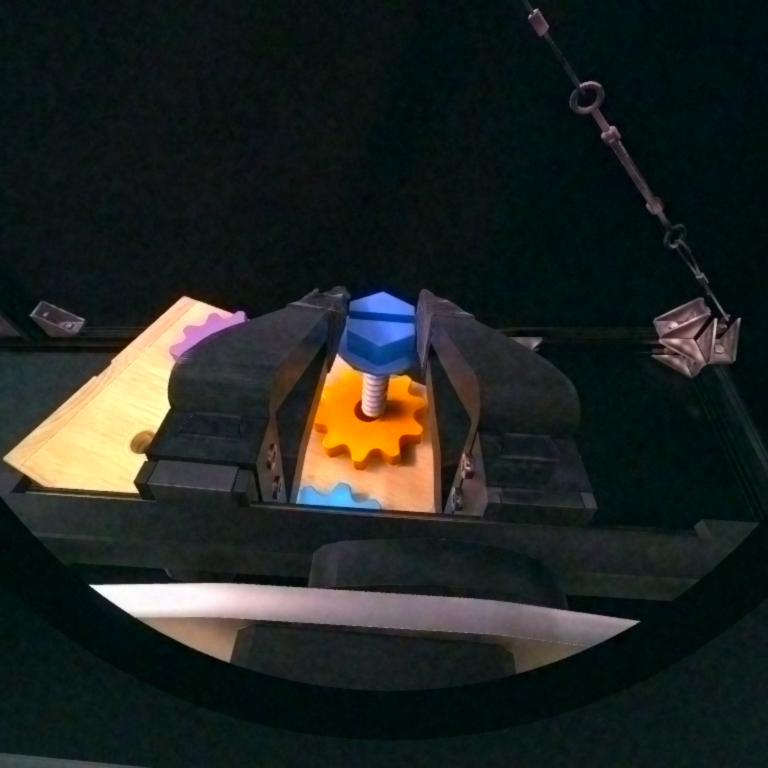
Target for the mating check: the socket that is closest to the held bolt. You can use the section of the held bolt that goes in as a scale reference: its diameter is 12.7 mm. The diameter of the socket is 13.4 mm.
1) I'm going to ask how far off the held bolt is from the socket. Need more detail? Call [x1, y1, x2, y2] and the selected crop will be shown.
[320, 340, 420, 440]
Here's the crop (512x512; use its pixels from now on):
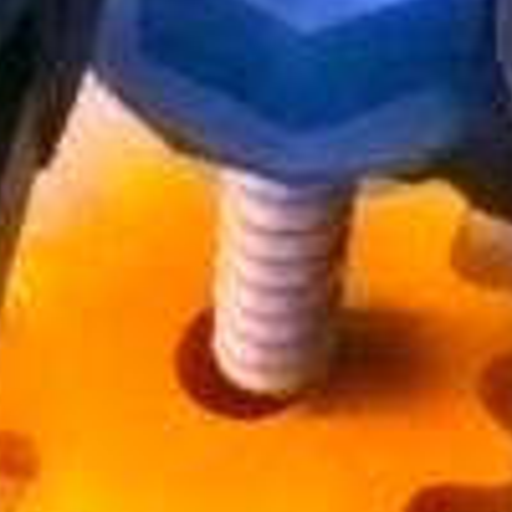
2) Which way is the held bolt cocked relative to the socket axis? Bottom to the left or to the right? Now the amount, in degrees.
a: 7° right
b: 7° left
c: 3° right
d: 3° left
b
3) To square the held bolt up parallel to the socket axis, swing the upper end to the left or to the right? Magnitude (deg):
7° left
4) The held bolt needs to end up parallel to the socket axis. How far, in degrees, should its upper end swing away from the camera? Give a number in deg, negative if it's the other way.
+1
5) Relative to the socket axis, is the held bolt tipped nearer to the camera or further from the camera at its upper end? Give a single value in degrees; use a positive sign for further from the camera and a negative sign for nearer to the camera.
-1
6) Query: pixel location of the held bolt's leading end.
[274, 346]
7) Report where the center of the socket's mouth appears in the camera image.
[249, 355]
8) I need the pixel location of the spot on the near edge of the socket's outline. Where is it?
[258, 418]
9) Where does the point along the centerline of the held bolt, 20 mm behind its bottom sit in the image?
[287, 215]
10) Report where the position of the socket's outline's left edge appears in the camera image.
[175, 366]
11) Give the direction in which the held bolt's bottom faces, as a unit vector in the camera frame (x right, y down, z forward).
[-0.07, 0.59, 0.80]
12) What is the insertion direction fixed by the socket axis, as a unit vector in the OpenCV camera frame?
[0.05, 0.59, 0.80]
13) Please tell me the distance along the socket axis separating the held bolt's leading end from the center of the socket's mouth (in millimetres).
1
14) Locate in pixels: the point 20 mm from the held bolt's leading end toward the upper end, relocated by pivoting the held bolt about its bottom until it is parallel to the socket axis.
[257, 215]
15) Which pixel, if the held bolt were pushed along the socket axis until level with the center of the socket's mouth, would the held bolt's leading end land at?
[275, 352]
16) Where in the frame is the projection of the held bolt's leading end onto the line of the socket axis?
[248, 349]
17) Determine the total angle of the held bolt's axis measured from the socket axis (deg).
7
